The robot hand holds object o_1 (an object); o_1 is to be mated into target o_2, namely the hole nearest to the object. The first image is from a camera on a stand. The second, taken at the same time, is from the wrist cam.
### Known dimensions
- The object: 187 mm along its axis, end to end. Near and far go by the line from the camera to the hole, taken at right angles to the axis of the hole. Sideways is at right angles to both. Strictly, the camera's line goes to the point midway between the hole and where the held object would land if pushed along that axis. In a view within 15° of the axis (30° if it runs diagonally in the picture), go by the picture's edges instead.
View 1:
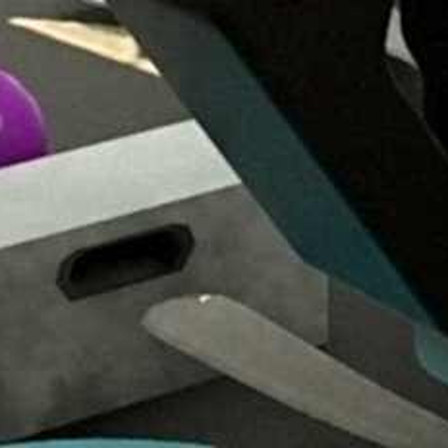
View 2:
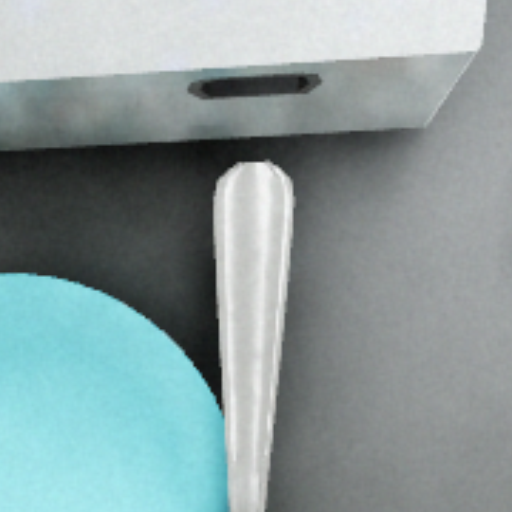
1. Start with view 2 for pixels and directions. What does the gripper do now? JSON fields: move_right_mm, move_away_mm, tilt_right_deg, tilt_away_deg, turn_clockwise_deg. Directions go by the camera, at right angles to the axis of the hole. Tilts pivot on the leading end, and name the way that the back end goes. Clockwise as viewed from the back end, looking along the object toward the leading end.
{"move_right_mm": -0.1, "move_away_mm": -3.3, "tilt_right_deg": 1, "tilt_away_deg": -1, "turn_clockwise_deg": 0}
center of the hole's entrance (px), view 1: (126, 261)
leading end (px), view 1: (170, 304)
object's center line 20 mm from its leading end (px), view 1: (255, 353)
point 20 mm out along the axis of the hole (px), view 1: (209, 303)
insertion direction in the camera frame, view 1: [-0.50, -0.23, 0.83]
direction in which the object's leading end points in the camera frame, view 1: [-0.48, -0.26, 0.84]
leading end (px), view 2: (254, 162)
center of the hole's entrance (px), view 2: (254, 86)
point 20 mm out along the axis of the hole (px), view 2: (254, 213)
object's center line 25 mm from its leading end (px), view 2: (251, 304)
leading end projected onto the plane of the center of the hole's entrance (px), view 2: (254, 94)
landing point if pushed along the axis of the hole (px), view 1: (127, 282)

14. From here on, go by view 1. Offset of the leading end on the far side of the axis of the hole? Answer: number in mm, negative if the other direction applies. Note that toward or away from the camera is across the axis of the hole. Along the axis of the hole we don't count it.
1.9
